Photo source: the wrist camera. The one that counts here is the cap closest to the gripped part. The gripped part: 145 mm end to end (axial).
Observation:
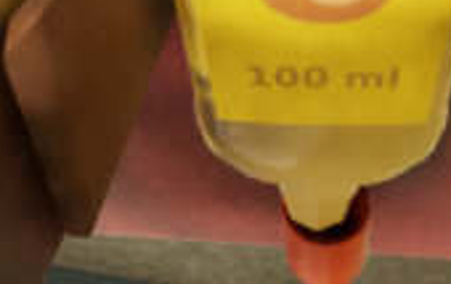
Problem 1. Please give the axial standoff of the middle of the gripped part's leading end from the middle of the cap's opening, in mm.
3 mm
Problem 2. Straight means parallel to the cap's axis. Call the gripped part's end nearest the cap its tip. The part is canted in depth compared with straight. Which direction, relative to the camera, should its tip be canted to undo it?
Toward the camera
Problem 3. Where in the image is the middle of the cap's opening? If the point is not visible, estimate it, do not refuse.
[326, 201]
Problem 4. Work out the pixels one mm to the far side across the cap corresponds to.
4.2
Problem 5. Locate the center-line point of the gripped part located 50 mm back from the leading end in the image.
[320, 54]
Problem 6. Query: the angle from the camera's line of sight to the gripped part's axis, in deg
25°
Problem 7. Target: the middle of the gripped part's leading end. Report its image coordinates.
[317, 193]
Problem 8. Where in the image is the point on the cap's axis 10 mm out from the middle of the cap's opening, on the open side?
[326, 174]
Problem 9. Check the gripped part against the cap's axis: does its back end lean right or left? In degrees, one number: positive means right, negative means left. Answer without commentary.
1
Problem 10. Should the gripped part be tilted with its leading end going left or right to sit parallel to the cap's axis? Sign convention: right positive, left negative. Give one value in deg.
1
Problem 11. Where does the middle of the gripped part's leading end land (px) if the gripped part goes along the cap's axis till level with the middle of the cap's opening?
[317, 200]
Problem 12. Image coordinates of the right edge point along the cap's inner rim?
[364, 202]
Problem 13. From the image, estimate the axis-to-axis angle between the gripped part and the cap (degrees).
7°
